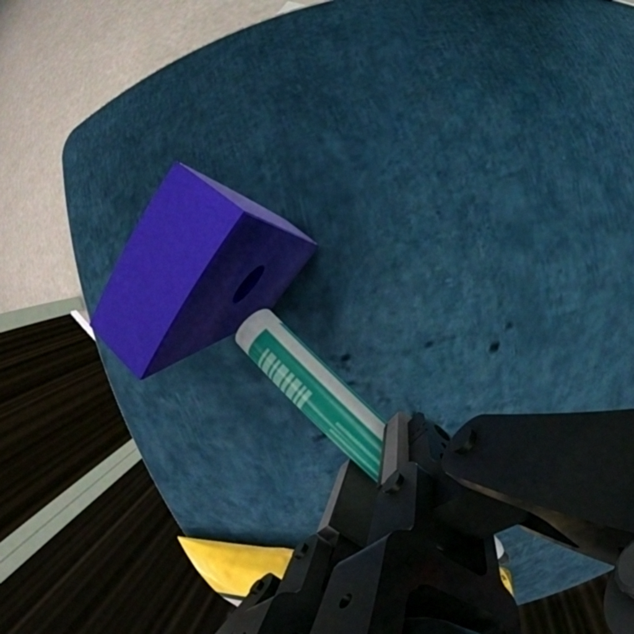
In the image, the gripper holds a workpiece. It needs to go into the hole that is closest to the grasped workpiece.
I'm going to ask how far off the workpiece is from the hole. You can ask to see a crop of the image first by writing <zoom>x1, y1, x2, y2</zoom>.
<zoom>160, 220, 400, 460</zoom>
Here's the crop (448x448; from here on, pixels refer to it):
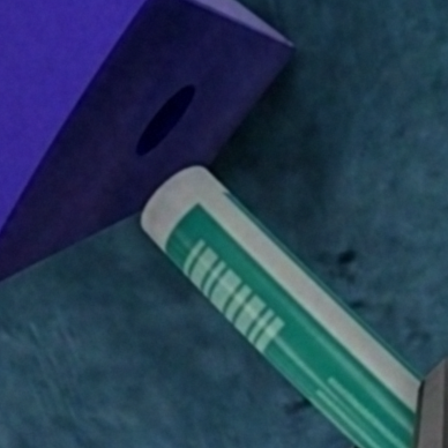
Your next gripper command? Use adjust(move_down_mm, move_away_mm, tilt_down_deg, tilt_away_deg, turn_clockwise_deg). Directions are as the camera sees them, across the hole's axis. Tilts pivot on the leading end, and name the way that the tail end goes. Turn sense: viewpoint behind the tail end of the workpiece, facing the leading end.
adjust(-11.0, 2.3, -5, 15, 0)
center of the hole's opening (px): (166, 120)
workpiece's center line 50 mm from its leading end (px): (358, 382)
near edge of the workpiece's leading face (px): (158, 187)
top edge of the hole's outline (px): (195, 86)
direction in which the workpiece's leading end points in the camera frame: [-0.70, -0.65, 0.29]
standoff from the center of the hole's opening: 11.8 mm
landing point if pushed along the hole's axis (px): (129, 160)
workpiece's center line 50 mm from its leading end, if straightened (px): (371, 355)
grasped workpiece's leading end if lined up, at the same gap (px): (210, 156)
